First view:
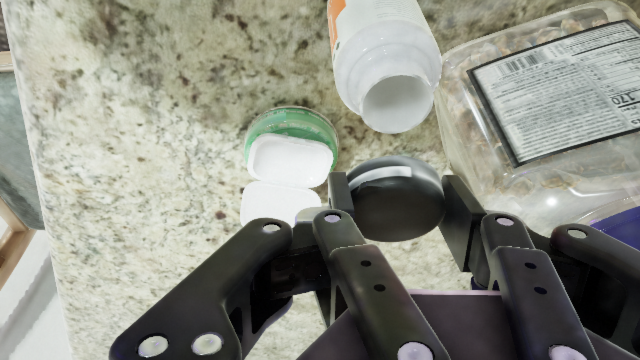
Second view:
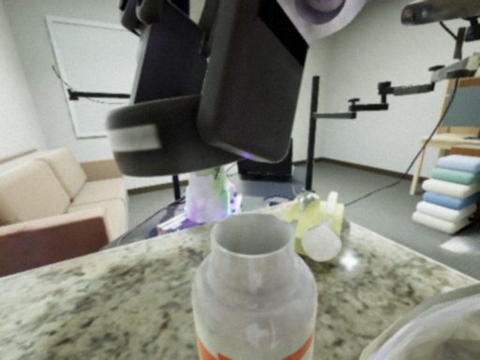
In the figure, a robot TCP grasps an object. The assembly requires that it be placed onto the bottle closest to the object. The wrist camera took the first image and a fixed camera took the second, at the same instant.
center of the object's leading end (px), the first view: [390, 188]
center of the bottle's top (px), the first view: [396, 105]
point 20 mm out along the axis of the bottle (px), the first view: [404, 134]
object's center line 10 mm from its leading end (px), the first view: [392, 208]
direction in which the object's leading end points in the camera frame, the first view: [0.03, -0.77, 0.64]
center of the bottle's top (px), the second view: [252, 230]
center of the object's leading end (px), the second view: [195, 155]
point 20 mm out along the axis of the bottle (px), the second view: [251, 180]
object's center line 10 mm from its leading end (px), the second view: [187, 120]
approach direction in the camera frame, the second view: [0.04, 0.95, 0.30]
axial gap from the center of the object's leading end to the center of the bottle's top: 31.3 mm
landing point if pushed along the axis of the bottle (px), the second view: [204, 247]
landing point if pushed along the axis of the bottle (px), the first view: [379, 138]

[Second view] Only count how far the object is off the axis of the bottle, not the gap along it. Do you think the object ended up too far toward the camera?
Yes

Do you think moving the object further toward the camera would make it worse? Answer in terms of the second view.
Yes

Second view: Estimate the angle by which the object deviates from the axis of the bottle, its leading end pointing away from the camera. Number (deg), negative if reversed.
0.4

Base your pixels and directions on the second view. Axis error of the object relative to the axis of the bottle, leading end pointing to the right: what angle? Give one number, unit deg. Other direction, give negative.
5.8

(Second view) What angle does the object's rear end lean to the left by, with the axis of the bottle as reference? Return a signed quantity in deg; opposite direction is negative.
5.8

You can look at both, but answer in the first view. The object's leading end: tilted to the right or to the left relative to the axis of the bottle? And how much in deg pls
right, 4.7°

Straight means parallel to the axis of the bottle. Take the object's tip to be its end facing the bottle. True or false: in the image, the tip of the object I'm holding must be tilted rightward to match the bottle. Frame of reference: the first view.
False
